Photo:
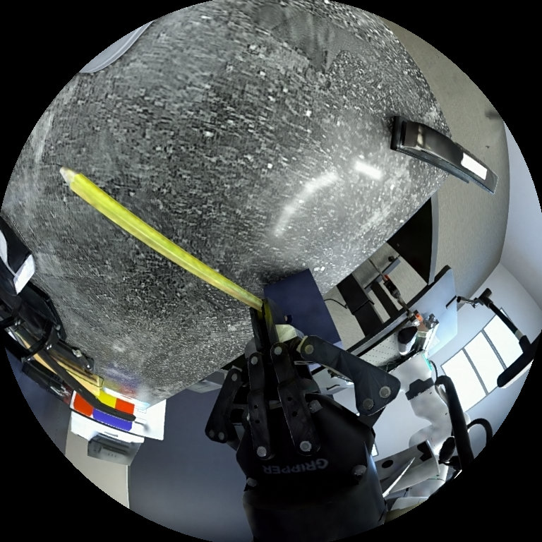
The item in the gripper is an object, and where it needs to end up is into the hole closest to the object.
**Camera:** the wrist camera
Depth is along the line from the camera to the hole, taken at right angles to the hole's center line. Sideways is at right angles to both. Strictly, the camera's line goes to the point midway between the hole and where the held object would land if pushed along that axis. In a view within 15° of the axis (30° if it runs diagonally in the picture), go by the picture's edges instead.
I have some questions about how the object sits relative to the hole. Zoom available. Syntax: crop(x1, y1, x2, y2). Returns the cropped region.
crop(240, 290, 340, 390)
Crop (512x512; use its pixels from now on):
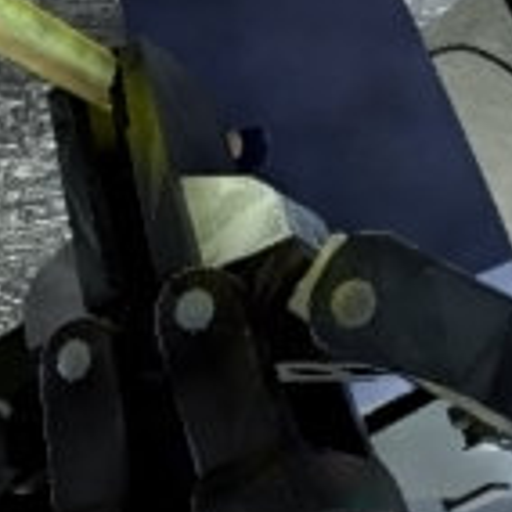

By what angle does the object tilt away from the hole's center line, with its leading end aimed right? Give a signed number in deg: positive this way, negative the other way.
13

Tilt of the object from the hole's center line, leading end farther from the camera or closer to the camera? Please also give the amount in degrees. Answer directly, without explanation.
9° farther

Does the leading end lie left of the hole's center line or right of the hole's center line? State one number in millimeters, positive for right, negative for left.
-2.1

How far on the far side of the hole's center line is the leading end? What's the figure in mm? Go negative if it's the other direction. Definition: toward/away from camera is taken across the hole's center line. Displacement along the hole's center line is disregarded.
-1.2
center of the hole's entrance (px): [242, 148]
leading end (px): [227, 148]
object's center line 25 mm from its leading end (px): [152, 106]
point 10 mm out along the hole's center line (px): [222, 119]
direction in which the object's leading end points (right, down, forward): [0.52, 0.45, 0.72]
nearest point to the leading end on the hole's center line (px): [234, 137]
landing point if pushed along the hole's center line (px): [236, 159]
